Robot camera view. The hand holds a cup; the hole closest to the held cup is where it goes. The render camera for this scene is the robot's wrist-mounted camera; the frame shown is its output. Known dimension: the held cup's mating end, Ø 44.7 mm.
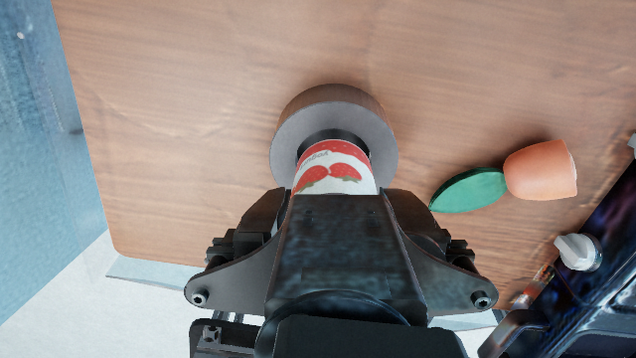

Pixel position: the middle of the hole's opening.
(333, 163)
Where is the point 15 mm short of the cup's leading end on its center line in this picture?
(333, 185)
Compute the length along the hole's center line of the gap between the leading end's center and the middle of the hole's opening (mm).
11.0
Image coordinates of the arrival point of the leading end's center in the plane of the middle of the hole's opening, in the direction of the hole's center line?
(333, 163)
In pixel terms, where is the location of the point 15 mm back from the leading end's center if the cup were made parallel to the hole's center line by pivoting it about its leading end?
(333, 187)
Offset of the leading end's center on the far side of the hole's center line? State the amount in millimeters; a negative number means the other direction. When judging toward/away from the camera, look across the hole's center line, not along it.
0.1
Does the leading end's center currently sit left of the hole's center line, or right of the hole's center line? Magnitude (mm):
0.4 mm right
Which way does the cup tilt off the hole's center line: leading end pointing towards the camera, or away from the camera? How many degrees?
5 deg away
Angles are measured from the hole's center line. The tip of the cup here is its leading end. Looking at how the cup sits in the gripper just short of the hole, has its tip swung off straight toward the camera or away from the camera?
Its tip has swung 5° away from the camera.
